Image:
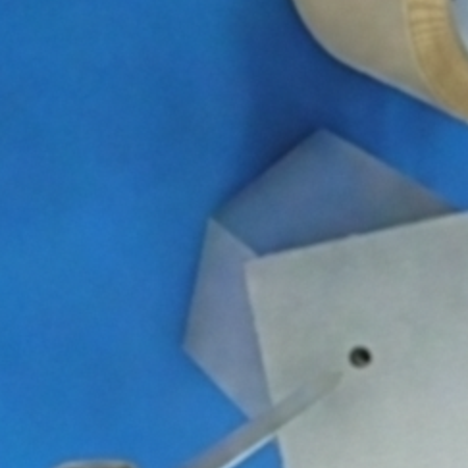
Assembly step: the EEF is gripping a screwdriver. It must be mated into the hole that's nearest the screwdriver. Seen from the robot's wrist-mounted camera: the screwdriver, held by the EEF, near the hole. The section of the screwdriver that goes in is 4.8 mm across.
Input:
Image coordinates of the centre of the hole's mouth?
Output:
[360, 357]

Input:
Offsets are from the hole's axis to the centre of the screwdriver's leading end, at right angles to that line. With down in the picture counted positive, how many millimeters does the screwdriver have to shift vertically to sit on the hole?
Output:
-2.1 mm

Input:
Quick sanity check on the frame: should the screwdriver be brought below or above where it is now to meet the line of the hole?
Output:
Above

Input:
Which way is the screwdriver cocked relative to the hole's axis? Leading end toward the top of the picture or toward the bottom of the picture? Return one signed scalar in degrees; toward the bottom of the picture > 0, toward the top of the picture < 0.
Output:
-10.7

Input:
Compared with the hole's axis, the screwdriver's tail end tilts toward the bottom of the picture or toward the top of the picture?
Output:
Down

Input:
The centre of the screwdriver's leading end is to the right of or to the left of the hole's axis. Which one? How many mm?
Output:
1.7 mm left

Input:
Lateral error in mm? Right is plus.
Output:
-1.7 mm

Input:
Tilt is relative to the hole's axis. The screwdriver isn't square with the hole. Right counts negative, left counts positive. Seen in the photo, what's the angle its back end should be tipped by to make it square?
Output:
-14.3°

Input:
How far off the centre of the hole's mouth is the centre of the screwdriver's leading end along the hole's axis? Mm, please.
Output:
Hard to tell from nearly end-on: probably 17 to 37 mm. A look from the side would help.

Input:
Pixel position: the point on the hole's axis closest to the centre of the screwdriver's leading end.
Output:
[348, 364]

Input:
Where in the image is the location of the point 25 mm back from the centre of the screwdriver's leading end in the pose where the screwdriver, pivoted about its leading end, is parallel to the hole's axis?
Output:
[321, 386]

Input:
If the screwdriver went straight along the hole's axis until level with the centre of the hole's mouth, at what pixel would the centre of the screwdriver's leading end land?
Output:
[353, 365]

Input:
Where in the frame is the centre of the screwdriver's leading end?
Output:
[340, 373]

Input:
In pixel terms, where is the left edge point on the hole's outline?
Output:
[348, 356]

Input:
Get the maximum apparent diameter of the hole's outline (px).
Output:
23

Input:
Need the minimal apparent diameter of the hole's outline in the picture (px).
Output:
22

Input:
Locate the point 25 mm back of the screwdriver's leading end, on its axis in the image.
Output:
[291, 408]
